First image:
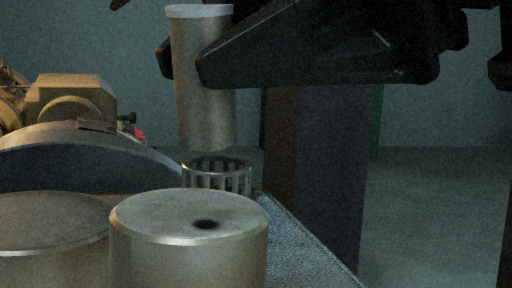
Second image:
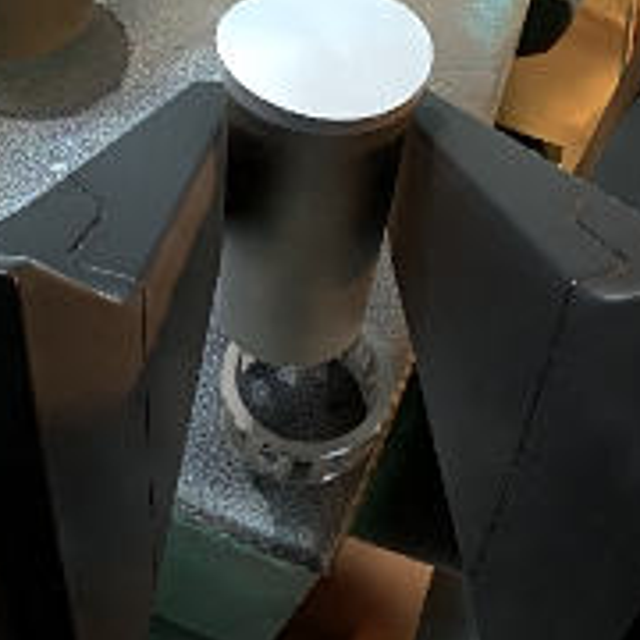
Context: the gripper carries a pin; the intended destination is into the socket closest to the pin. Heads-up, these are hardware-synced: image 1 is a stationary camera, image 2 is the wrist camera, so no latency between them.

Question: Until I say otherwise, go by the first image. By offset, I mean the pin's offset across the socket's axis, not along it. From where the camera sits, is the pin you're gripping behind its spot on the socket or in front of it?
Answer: In front
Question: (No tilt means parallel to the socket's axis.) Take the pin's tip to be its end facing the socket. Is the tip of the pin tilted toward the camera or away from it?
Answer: away
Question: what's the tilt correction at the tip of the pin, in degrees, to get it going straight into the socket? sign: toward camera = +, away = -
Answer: +5°
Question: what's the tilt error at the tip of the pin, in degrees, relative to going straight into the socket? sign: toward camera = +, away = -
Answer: -5°
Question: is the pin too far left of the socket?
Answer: yes
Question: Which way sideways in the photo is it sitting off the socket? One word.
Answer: left
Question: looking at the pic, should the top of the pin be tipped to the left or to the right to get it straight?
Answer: right
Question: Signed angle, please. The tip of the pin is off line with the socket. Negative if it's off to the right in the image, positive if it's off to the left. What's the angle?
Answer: -5°
